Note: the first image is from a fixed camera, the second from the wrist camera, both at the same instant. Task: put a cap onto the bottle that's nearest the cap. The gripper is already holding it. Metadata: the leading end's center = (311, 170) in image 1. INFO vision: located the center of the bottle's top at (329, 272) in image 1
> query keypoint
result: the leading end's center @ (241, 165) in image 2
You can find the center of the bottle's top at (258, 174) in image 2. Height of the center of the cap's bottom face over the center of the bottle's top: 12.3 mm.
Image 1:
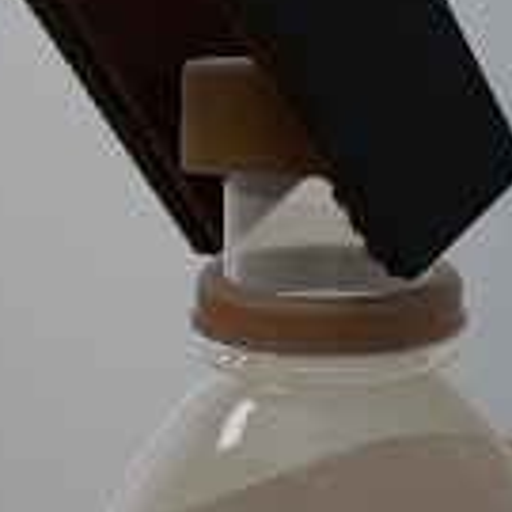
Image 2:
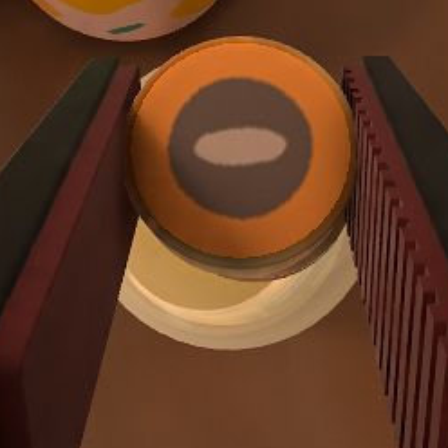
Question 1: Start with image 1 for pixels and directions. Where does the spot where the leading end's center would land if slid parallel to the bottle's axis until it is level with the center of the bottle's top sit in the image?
(310, 265)
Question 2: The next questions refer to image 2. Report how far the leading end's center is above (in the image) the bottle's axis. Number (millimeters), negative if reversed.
0.2
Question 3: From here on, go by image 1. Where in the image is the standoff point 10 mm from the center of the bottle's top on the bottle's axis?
(329, 193)
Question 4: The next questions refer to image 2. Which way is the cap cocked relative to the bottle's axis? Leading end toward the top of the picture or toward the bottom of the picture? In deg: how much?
down, 5°
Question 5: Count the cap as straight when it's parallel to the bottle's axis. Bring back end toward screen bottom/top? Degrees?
Toward screen bottom, 5°
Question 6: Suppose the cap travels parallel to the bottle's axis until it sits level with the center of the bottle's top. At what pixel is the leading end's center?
(233, 173)
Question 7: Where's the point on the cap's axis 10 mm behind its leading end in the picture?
(240, 152)
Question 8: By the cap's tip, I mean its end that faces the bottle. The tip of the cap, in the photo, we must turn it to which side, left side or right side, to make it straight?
left
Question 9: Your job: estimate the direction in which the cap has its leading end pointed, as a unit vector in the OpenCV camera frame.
[0.01, 0.27, 0.96]
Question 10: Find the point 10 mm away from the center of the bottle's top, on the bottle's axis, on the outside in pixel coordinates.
(267, 168)
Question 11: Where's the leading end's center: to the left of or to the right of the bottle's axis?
left
